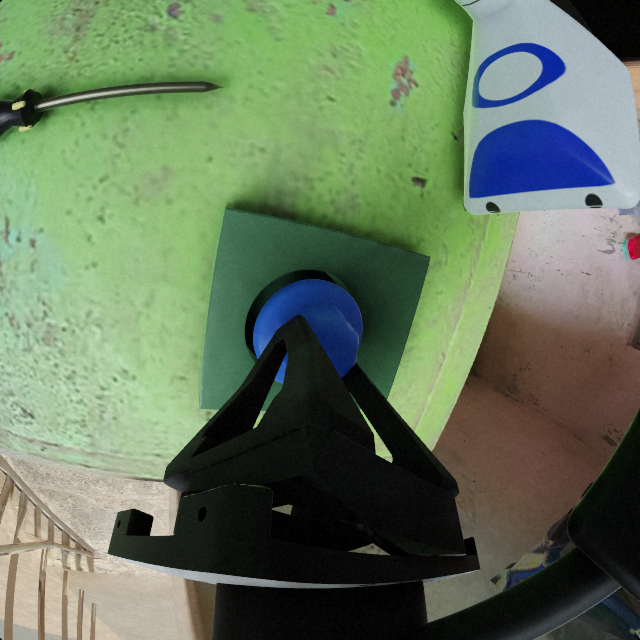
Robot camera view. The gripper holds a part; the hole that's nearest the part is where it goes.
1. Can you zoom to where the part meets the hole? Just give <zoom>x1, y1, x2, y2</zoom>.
<zoom>180, 200, 380, 400</zoom>
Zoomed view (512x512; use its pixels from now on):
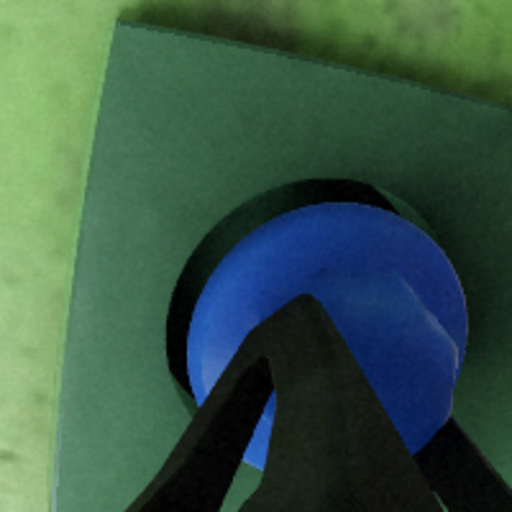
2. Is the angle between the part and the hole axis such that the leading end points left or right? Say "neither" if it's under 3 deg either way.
neither
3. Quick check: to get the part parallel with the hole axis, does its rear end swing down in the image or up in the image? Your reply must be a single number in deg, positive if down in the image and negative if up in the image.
+0.9
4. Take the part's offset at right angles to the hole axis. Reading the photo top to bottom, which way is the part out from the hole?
Toward the bottom
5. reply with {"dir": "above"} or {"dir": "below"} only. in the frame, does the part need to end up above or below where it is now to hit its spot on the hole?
{"dir": "above"}
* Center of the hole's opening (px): (318,330)
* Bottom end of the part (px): (331,345)
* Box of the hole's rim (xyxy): [166, 179, 455, 465]
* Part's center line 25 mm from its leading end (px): (379,398)
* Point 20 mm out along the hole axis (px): (355,370)
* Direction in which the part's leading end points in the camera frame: [-0.35, -0.31, 0.88]
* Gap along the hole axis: 3 mm
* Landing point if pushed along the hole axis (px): (325,339)
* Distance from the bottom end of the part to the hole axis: 3 mm
